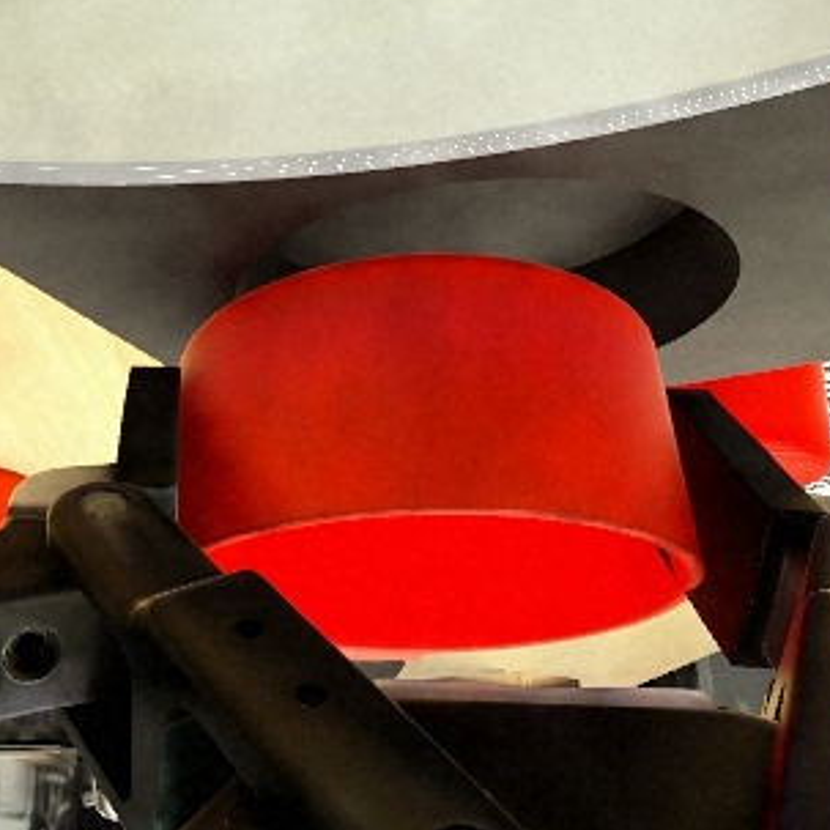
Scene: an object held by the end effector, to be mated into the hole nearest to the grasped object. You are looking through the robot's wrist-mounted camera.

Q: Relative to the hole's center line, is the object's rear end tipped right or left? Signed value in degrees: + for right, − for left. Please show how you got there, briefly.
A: Leading end at (408, 366)
30 mm back along its center line: (420, 557)
If it were straight, that would be at (419, 561)
The difference has a component of 1.8 px right
At about 7.17 px/mm, that's 1.8 / 7.17 = 0.3 mm
Its rear end leans asin(0.3 / 30) = 1° that way, so its leading end points left
Answer: 1
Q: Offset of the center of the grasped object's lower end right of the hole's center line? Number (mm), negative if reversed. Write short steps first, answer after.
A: Leading end at (408, 366), hole at (475, 305)
Gap along the axis ≈ 11.2 mm
Pushed straight in, it lands at (404, 299)
Its miss has a component of 70.9 px left
Scale that way ≈ 6.46 px/mm
Offset = 70.9 / 6.46 = 11.0 mm
Answer: -11.0
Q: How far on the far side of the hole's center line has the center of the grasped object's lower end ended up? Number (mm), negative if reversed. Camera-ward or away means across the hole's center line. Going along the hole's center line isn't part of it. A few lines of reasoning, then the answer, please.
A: Leading end at (408, 366), hole at (475, 305)
Gap along the axis ≈ 11.2 mm
Pushed straight in, it lands at (404, 299)
Its miss has a component of 10.7 px towards the camera
Scale that way ≈ 2.65 px/mm
Offset = 10.7 / 2.65 = 4.0 mm
Answer: -4.0
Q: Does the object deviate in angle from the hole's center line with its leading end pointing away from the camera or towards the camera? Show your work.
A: If it were straight, the object would be seen about 68° from end-on
It's seen about 64° from end-on
Its rear end leans 68 - 64 = 4° towards the camera, so its leading end points away from the camera
Answer: away
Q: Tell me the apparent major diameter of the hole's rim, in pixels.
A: 507
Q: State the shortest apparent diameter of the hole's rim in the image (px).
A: 207
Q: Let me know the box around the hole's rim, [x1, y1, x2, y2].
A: [233, 178, 739, 390]
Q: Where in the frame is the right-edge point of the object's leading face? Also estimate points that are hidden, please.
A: (645, 349)
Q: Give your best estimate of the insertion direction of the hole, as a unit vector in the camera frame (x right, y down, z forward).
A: [0.02, -0.92, 0.40]
